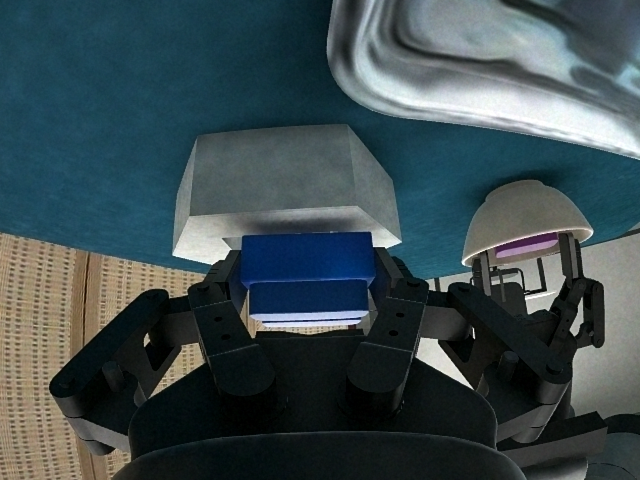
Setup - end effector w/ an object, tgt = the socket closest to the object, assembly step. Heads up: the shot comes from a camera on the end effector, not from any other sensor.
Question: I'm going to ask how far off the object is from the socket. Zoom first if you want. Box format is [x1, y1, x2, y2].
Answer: [90, 30, 480, 420]
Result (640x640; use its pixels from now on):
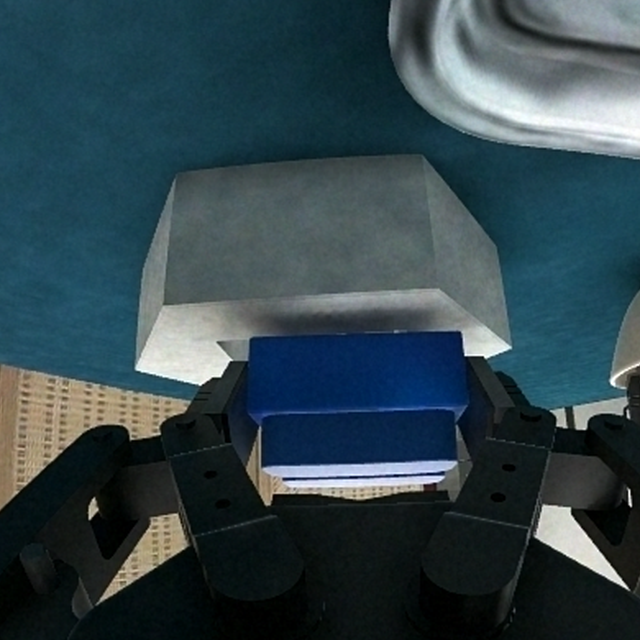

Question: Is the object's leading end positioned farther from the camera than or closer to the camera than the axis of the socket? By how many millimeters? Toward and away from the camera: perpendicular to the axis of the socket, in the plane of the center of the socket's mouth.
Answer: Hard to tell from this view: somewhere between 27.0 mm closer and 16.0 mm closer. A closer look or another angle would help.

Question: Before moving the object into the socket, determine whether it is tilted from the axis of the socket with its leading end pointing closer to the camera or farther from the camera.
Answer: farther

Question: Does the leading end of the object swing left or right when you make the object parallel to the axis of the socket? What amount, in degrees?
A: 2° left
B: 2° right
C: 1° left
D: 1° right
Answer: A

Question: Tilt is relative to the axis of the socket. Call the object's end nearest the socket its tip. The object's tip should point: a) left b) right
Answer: a
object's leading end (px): (357, 367)
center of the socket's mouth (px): (318, 361)
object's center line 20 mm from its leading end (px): (359, 426)
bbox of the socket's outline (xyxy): [214, 329, 407, 383]
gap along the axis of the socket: 9.4 mm
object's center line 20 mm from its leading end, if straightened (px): (361, 426)
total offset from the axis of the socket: 28.4 mm
